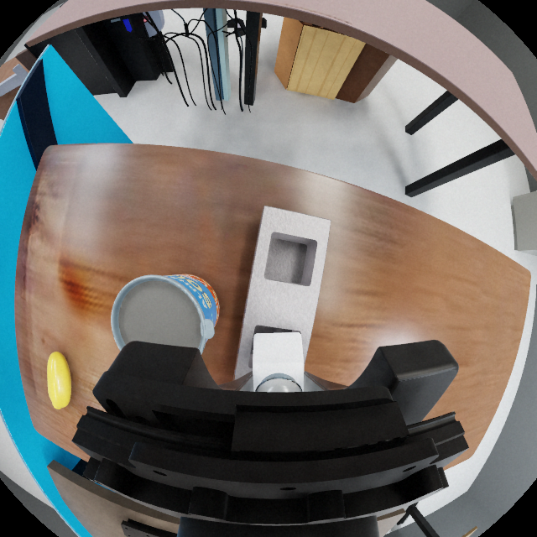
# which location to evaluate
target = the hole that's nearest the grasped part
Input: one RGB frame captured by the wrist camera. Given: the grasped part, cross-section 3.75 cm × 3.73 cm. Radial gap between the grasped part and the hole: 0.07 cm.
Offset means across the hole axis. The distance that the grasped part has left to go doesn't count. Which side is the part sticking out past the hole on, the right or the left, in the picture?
right
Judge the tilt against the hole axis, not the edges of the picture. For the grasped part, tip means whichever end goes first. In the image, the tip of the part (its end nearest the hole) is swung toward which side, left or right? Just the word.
right
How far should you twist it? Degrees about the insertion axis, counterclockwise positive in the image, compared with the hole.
-12
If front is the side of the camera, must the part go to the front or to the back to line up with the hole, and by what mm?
To the front, 2.7 mm.
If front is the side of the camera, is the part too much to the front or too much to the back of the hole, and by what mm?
Too much to the back, 2.7 mm.
